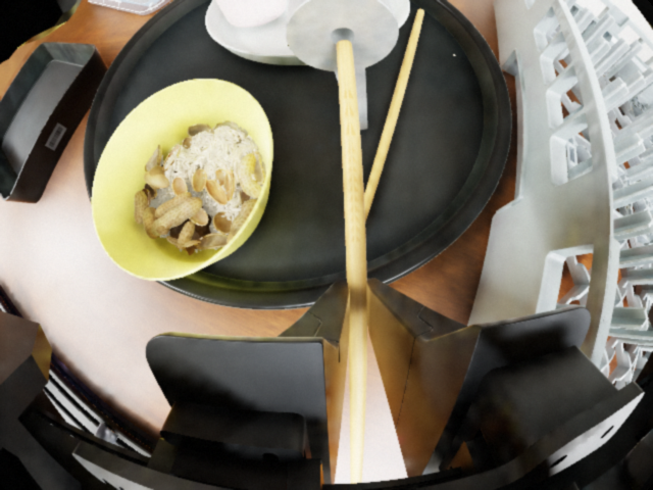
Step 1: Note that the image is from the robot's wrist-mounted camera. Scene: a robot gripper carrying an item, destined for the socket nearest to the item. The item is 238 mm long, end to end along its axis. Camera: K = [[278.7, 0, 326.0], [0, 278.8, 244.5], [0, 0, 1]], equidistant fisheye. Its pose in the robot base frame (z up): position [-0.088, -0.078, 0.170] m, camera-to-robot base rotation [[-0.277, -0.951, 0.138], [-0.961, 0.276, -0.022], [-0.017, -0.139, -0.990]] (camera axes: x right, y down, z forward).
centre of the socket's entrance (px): x=342, y=36
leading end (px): x=344, y=43
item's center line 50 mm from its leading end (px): x=351, y=145
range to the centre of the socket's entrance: 13.1 cm
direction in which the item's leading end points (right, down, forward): [-0.04, -1.00, -0.04]
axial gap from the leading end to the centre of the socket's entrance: 0.05 cm
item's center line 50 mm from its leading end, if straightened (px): x=352, y=135
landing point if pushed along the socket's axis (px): x=343, y=42
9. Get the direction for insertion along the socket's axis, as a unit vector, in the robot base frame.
[0.97, -0.25, 0.00]
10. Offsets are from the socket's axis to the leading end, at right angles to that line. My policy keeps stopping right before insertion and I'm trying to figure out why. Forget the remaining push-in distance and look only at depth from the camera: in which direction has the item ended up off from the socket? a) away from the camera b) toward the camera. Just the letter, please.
a
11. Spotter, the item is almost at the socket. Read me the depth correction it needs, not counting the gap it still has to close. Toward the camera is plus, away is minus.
+3.9 mm
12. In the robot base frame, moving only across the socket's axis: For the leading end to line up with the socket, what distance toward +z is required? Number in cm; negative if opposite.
0.39
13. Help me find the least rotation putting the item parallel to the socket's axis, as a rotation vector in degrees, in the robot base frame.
[2, 10, 0]
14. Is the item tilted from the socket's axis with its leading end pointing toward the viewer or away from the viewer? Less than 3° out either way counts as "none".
toward
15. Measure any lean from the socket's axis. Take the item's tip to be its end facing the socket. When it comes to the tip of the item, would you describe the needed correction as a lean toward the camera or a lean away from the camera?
Away
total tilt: 10°
